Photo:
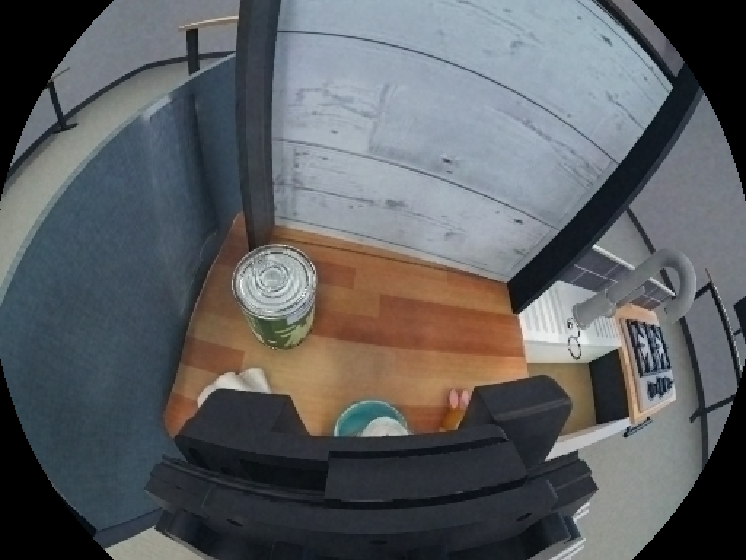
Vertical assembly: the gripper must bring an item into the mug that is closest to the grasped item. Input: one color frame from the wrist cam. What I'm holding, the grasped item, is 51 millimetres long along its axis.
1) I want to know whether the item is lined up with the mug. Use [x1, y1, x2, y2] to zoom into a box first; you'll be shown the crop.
[310, 330, 490, 510]
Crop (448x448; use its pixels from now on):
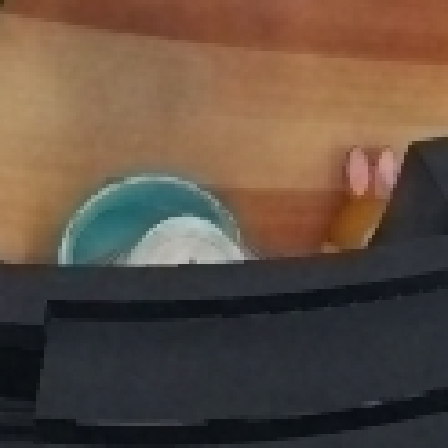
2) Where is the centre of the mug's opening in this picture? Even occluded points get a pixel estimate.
[155, 265]
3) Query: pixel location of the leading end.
[185, 261]
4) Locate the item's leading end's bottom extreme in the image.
[185, 307]
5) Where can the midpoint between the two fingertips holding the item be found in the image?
[180, 260]
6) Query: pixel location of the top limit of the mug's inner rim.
[155, 180]
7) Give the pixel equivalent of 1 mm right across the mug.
3.2
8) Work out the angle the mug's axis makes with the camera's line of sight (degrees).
13
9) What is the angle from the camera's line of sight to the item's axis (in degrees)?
7
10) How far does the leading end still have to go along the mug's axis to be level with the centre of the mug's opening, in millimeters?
Hard to tell when looking along the axis: probably 0 to 19 mm. A side view would settle it.
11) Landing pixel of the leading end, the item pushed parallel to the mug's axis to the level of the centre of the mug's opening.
[180, 261]
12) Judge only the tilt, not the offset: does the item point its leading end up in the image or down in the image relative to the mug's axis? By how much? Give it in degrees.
Unclear from this view: somewhere between 12° up and 28° down. I'd look again from closer, or from another side.
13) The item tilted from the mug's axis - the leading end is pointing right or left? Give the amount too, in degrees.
Can't tell exactly from this view: probably between 0° and 40° right. A closer look or another angle would help.
